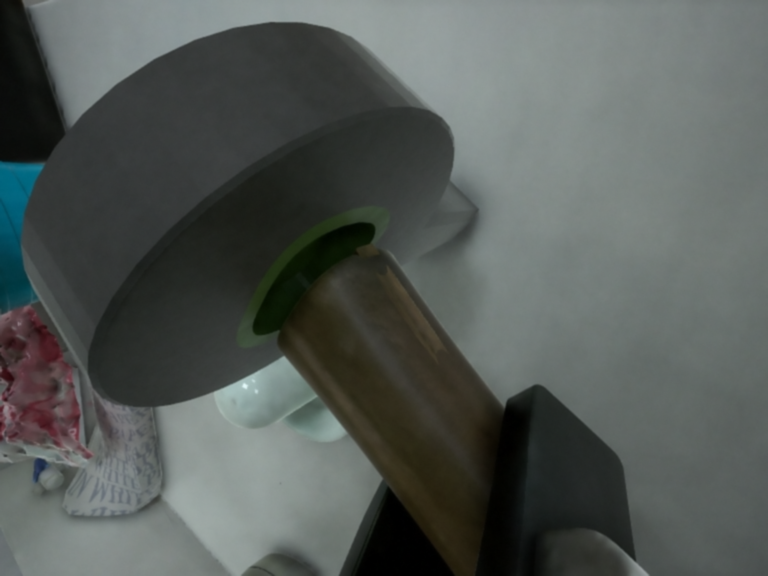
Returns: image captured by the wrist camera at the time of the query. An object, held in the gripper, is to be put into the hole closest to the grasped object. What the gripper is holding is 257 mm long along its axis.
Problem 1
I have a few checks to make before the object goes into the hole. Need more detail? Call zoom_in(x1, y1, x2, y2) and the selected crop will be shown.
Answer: zoom_in(230, 180, 610, 560)
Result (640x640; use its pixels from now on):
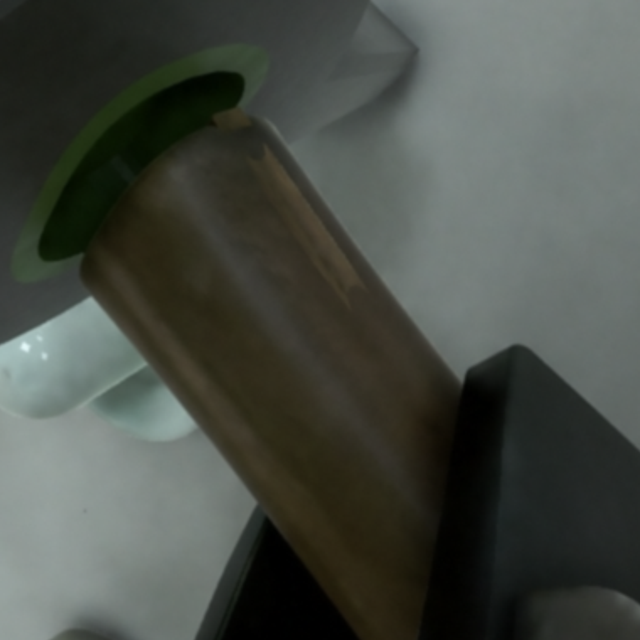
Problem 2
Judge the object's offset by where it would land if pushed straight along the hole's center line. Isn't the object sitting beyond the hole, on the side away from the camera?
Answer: Yes
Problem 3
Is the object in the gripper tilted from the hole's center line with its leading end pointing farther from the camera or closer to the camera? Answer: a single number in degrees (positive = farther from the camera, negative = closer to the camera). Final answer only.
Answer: 0
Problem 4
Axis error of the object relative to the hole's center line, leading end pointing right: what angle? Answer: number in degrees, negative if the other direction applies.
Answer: +1
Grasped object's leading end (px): (166, 192)
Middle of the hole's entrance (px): (144, 171)
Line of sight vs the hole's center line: 70°
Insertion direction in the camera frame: [-0.65, -0.74, 0.21]
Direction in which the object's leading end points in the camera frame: [-0.63, -0.75, 0.21]
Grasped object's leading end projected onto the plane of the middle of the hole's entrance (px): (152, 174)
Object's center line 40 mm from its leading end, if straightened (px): (367, 433)
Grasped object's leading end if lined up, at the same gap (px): (158, 189)
